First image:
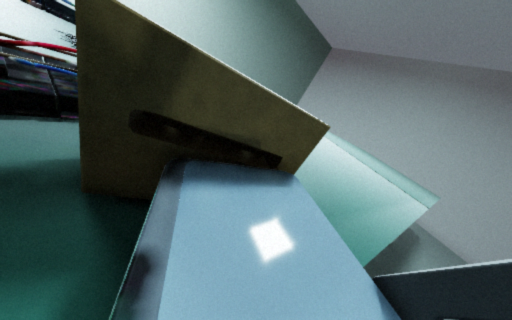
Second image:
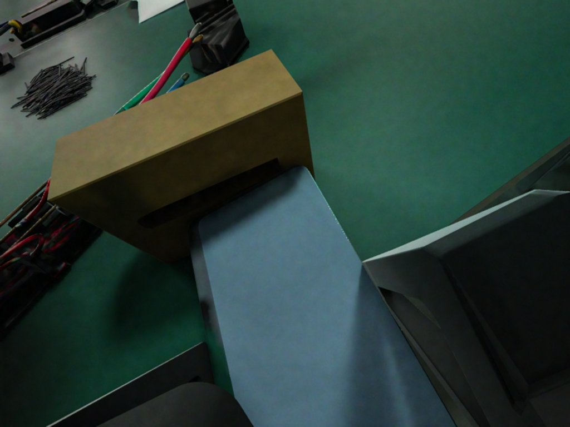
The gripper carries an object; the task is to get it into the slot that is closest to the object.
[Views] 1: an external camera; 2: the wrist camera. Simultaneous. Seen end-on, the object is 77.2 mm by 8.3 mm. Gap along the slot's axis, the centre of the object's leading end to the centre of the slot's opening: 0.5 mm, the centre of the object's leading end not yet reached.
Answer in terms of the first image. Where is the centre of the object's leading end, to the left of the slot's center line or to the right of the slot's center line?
right
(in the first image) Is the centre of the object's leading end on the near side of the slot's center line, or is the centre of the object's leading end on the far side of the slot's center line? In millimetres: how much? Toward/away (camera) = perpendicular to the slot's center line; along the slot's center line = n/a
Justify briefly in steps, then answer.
The first image: leading end at (238, 168), slot at (221, 146)
The second image: leading end at (243, 194), slot at (211, 194)
Let g be the gap along the axis, d the offset away from the first image's camera, and s the offset to the right in the first image
s ≈ 6.8 mm
In the first image it looks 14.6 mm out along the axis: 0.51 g + 0.86 d - 0.07 s = 14.6
In the second image it looks 4.4 mm out along the axis: 0.76 g + 0.43 d - 0.48 s = 4.4
Solving: g = 0.2 mm, d = 17.4 mm
Answer: far side, 17.4 mm
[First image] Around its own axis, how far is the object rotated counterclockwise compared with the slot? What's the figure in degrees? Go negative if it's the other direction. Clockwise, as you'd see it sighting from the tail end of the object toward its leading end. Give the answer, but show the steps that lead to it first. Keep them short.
Across its leading end, its midline runs from (175, 160) to (284, 173)
Matched to the slot, that would run from (176, 152) to (281, 179)
So it's rolled about 8° counterclockwise
Answer: +8
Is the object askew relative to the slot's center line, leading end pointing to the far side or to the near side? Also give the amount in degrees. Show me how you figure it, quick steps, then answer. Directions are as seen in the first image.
If it were straight, the object would be seen about 40° from end-on
It's seen about 39° from end-on
Its tail end leans 40 - 39 = 1° to the near side, so its leading end points to the far side
Answer: far side, 1°
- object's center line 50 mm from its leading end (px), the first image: (262, 251)
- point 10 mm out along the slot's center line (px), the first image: (222, 156)
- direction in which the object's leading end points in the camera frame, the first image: [-0.26, -0.56, 0.79]
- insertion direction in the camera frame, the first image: [-0.26, -0.57, 0.78]
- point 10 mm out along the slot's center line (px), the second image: (215, 209)
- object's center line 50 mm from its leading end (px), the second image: (272, 272)
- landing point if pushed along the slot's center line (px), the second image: (243, 194)
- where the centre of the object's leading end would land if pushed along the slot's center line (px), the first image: (238, 167)
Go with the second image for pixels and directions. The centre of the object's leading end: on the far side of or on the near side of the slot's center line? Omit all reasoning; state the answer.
far side
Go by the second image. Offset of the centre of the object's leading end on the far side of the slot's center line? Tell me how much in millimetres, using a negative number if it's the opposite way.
+7.7
